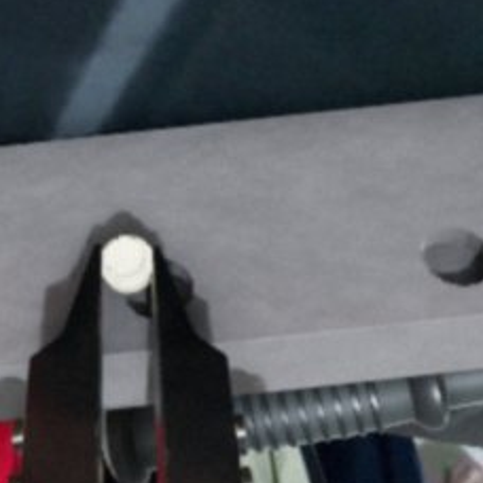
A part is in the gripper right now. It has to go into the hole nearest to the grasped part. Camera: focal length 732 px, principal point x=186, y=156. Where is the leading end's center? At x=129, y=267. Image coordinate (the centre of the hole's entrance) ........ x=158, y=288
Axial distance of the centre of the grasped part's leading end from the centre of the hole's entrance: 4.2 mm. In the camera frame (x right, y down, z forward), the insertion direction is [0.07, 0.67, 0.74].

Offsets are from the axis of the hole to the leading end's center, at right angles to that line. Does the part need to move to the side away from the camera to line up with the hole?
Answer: No
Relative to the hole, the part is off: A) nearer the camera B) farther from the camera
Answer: B
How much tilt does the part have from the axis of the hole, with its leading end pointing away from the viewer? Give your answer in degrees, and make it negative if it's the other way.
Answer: 19
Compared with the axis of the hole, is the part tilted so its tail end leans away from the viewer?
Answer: No
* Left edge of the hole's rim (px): x=123, y=295
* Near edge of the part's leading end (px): x=134, y=293
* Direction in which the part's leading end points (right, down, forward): [0.04, 0.40, 0.92]
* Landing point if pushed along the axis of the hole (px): x=131, y=278
